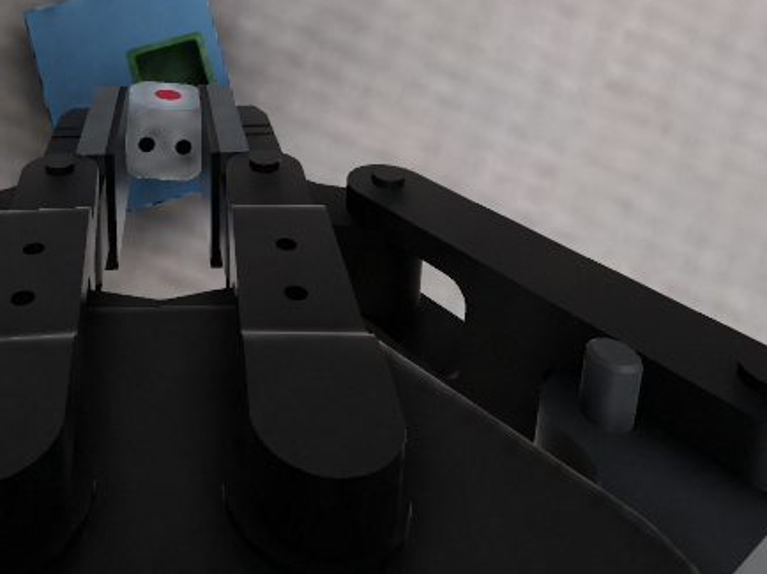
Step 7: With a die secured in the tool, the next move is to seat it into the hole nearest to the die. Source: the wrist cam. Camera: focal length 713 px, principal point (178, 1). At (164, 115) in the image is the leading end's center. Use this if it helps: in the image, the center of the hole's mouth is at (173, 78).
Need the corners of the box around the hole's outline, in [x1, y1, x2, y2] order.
[132, 38, 214, 120]
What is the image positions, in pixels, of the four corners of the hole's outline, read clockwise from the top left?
(132, 55), (196, 38), (214, 102), (149, 120)
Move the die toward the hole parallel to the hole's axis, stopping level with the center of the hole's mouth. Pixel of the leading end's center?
(164, 108)
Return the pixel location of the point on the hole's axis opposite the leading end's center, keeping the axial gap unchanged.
(174, 80)
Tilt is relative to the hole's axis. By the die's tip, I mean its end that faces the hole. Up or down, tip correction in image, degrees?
Down 20°
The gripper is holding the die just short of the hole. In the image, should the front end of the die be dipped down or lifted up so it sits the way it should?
down
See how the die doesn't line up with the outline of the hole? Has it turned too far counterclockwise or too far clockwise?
clockwise
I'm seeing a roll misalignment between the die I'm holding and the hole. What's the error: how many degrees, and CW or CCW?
20° CW
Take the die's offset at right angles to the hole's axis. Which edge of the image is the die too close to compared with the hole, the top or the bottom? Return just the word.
bottom
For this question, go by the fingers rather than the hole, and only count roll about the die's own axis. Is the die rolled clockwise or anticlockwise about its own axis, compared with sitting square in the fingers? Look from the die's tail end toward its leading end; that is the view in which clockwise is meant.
Clockwise
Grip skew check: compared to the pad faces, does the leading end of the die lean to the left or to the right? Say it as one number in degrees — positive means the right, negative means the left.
-1
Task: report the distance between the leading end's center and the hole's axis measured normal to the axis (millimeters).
8.0
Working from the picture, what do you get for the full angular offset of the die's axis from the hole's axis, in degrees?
20
